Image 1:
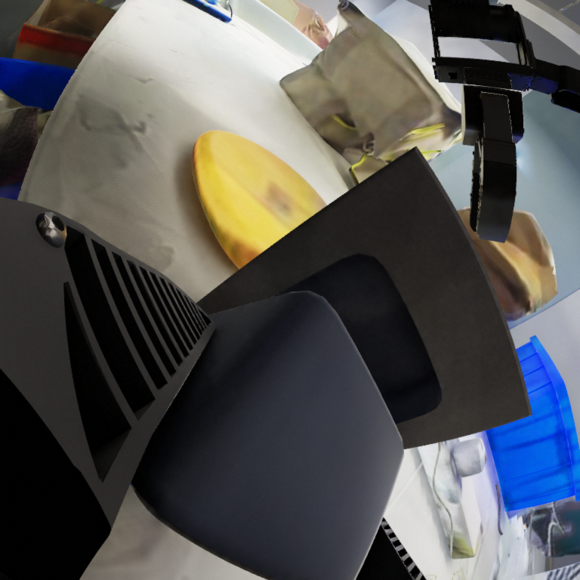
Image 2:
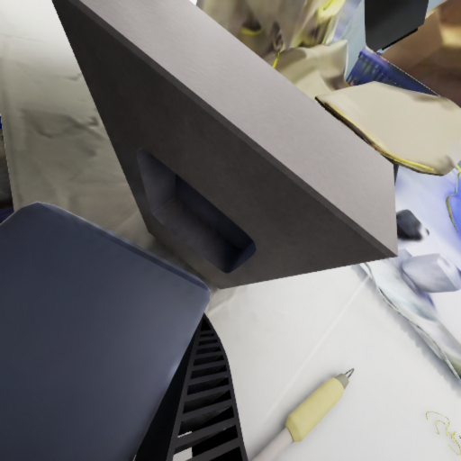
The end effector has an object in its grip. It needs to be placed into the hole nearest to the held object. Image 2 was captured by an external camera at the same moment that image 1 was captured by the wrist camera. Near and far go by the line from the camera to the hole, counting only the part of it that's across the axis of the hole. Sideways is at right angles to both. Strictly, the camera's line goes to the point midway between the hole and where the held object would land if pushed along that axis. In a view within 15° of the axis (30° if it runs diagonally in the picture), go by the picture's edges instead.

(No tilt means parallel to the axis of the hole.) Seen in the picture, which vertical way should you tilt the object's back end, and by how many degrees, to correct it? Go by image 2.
Up, 12°

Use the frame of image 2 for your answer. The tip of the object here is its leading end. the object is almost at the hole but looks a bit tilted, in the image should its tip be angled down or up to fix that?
its tip should be angled down.

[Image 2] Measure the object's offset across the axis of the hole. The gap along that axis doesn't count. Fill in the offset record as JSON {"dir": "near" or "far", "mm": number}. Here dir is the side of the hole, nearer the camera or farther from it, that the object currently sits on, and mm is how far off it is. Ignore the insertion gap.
{"dir": "far", "mm": 4}

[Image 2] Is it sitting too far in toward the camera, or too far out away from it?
Too far out away from it

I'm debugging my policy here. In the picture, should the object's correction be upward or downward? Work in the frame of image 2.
Downward

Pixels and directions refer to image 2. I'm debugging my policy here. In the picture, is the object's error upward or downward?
Upward

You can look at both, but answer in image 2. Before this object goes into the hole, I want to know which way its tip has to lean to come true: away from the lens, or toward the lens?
Away from the lens

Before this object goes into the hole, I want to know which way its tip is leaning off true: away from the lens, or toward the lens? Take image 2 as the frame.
Toward the lens

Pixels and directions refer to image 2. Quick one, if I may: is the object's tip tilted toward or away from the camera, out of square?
Toward
